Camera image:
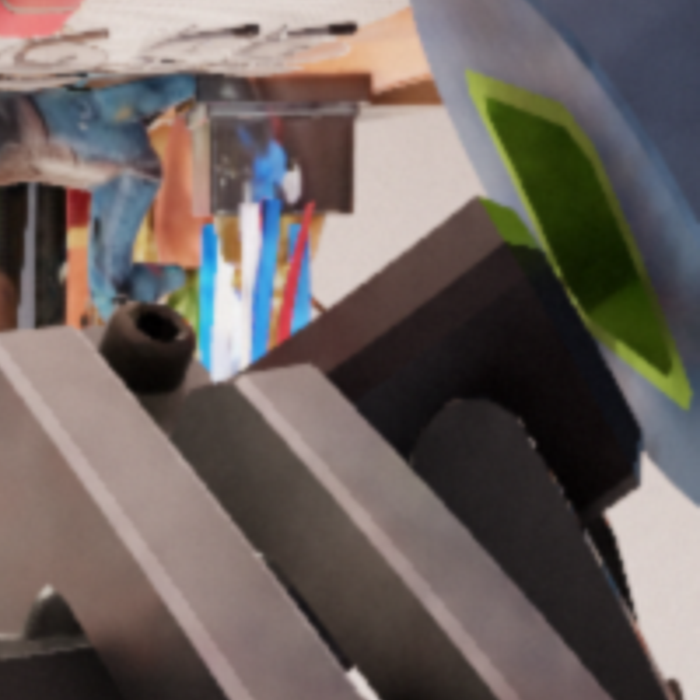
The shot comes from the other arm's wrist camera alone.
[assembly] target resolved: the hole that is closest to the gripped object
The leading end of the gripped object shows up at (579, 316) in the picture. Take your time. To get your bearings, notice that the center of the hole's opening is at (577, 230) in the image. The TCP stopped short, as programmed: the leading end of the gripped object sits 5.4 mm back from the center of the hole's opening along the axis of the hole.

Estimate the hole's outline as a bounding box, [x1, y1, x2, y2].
[475, 91, 681, 389]

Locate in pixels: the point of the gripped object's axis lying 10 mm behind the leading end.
(471, 396)

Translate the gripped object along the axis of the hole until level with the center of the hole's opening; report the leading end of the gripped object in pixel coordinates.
(634, 273)

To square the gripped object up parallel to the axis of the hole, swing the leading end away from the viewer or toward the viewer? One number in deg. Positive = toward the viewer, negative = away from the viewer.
-11.9

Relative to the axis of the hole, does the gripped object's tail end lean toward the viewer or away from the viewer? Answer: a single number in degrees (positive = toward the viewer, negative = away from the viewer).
-11.9

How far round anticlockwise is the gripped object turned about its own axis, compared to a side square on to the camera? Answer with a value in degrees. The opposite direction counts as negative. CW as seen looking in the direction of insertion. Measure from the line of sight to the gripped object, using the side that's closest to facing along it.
-19.2

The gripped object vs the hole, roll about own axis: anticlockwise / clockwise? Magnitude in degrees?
8.2° anticlockwise

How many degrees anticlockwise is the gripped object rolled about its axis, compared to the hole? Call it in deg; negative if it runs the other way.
+8.2

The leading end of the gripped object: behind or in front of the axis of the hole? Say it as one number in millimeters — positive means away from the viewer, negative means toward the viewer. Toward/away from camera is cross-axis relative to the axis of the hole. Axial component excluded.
-8.8

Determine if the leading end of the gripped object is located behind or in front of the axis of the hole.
in front

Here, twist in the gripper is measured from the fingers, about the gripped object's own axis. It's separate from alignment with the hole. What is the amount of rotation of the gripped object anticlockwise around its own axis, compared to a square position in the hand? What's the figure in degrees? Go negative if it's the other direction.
+8.2
